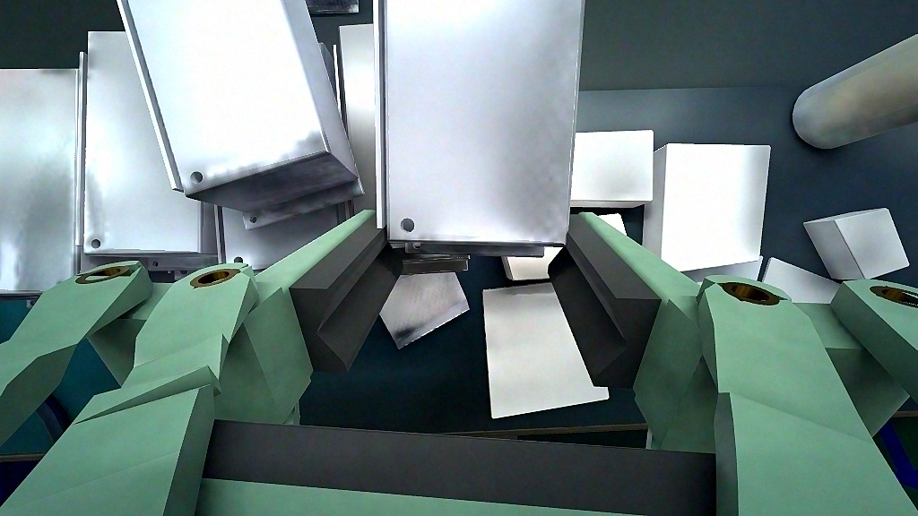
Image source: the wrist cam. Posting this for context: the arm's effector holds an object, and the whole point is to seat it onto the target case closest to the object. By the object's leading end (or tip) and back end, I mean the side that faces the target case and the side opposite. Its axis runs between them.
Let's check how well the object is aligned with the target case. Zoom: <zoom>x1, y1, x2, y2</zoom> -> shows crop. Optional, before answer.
<zoom>280, 0, 700, 420</zoom>
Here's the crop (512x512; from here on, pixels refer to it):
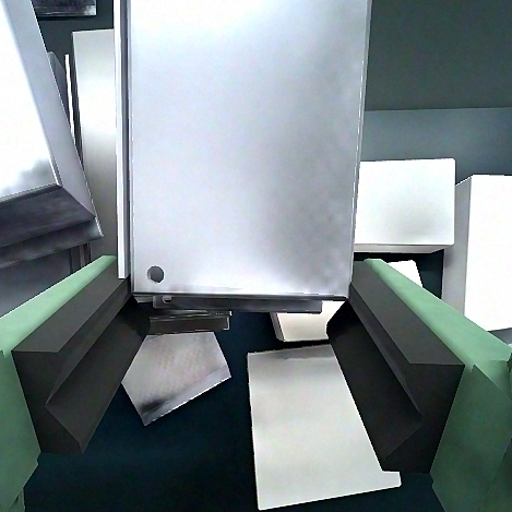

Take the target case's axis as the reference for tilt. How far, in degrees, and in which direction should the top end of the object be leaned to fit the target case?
7° to the right
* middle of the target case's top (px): (149, 158)
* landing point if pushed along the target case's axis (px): (235, 164)
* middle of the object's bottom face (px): (241, 127)

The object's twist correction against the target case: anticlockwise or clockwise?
The twist correction is anticlockwise.

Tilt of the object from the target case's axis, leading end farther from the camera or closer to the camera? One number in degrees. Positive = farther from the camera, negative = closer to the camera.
8

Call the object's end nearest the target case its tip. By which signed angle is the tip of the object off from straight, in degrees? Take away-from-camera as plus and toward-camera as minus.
+8°

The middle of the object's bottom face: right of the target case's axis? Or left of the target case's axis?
right
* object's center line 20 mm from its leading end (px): (239, 96)
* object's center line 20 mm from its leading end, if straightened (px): (247, 82)
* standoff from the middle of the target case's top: 25 mm
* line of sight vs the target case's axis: 26°
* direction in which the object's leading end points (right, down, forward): [0.08, -0.14, 0.99]

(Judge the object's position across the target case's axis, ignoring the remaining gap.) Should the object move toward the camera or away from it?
away

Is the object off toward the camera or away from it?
toward
